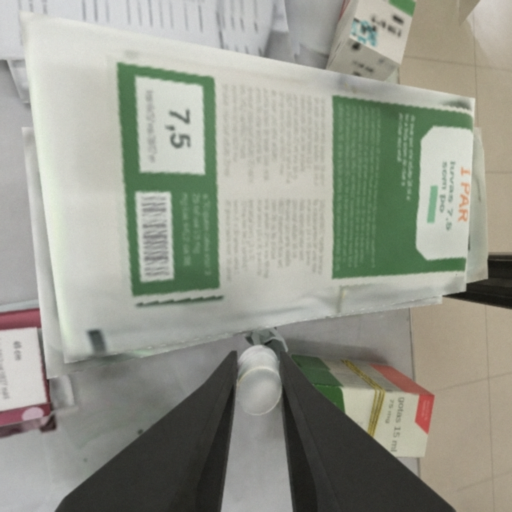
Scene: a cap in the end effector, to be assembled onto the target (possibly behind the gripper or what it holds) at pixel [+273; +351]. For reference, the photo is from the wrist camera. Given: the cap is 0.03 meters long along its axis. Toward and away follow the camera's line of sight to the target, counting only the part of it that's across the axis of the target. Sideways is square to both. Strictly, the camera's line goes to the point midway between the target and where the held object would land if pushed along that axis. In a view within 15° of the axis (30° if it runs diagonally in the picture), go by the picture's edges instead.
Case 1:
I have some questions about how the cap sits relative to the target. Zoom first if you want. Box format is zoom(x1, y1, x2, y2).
zoom(220, 320, 350, 450)
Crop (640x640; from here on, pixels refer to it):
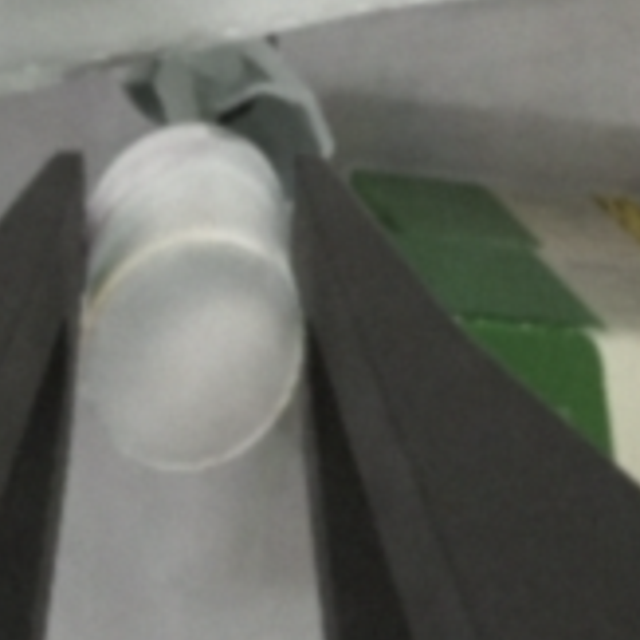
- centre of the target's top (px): (263, 154)
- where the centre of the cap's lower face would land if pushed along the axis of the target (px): (172, 193)
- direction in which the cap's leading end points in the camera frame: [-0.02, 0.16, 0.99]
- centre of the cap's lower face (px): (183, 222)

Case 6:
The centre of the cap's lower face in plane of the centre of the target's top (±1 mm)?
no

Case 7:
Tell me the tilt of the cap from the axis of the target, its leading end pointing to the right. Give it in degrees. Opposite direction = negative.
5

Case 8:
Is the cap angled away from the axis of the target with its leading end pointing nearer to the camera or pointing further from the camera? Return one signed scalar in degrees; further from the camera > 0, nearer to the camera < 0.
13

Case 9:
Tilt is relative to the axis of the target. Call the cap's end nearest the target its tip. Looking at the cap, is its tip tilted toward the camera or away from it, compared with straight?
away
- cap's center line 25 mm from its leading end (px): (190, 328)
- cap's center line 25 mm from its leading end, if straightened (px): (241, 376)
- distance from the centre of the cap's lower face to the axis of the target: 0.0114 m
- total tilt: 14°
